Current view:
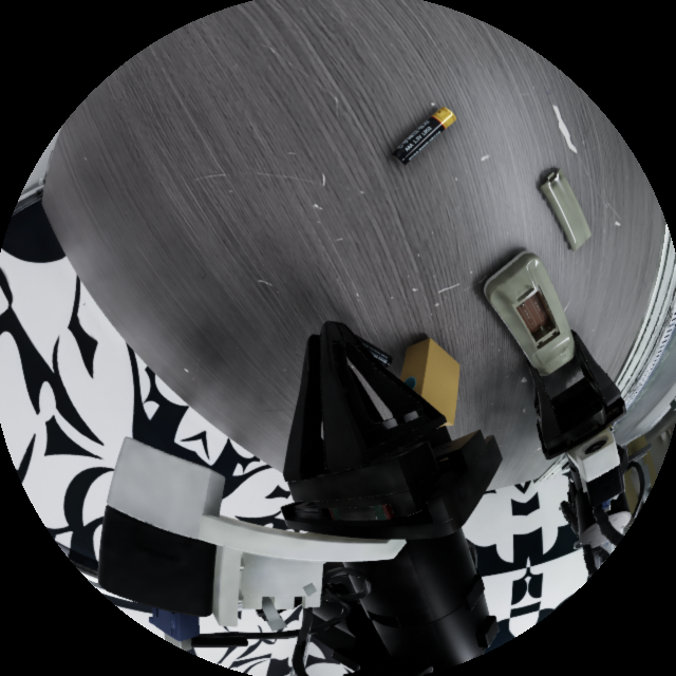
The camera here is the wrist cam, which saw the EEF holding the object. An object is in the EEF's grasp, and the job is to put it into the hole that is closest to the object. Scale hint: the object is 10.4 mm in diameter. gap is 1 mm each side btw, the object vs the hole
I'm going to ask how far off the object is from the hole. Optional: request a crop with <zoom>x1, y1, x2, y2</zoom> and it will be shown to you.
<zoom>350, 320, 460, 430</zoom>
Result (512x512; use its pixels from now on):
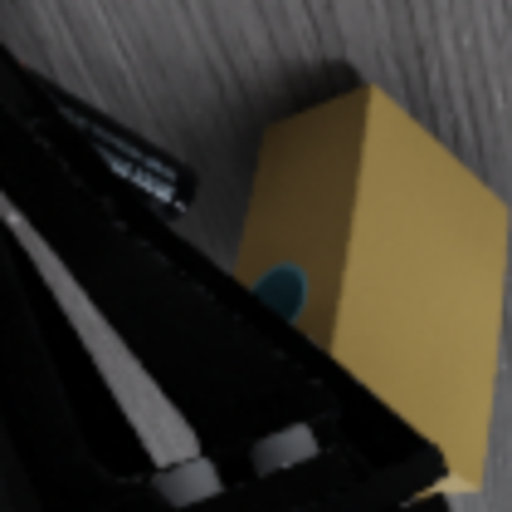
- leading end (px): (176, 195)
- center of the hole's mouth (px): (273, 303)
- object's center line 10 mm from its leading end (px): (127, 167)
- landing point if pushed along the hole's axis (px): (291, 277)

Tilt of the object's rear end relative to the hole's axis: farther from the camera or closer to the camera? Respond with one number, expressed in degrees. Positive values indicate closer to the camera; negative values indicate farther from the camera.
5.5

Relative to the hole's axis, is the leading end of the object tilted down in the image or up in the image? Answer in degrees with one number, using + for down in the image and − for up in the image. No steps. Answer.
-4.3

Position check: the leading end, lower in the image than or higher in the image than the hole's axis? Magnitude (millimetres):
higher, 5.0 mm

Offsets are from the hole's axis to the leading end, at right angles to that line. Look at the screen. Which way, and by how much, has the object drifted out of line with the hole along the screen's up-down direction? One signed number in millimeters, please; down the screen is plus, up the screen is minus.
-5.0 mm

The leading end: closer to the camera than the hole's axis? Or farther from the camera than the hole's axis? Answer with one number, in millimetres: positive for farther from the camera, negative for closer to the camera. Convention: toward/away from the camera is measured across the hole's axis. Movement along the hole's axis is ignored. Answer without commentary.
-0.2
